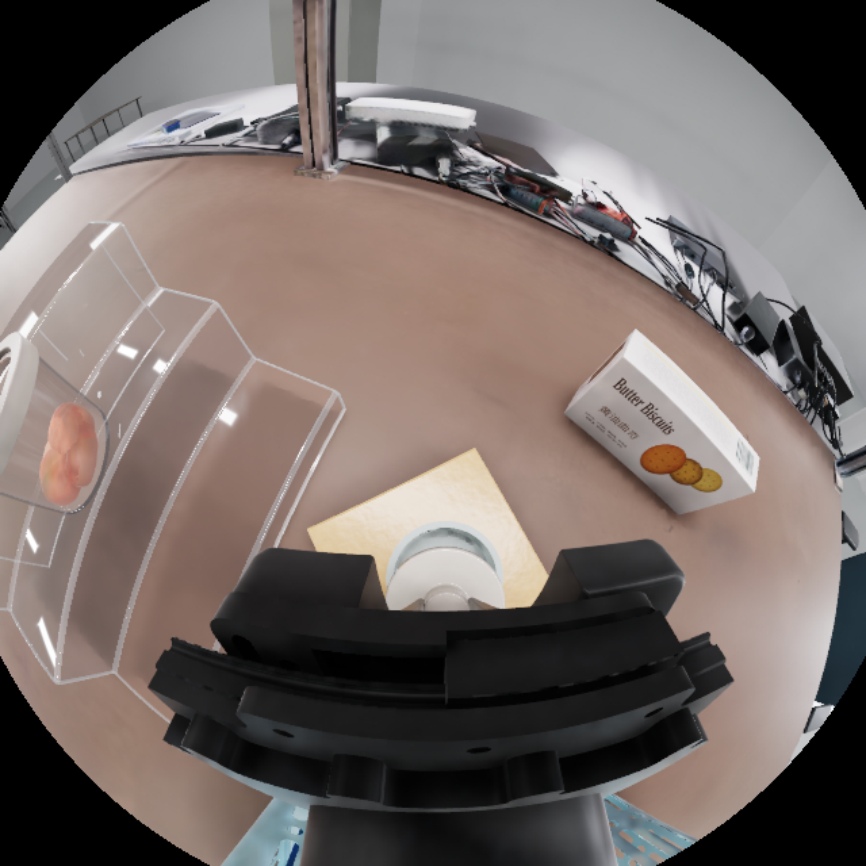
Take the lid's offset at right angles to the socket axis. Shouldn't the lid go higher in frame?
Yes
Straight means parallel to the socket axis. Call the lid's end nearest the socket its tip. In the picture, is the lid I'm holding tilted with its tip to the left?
No
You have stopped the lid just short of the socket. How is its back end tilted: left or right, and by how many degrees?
Left, 7°
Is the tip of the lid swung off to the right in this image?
Yes.
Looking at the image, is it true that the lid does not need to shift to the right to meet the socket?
No
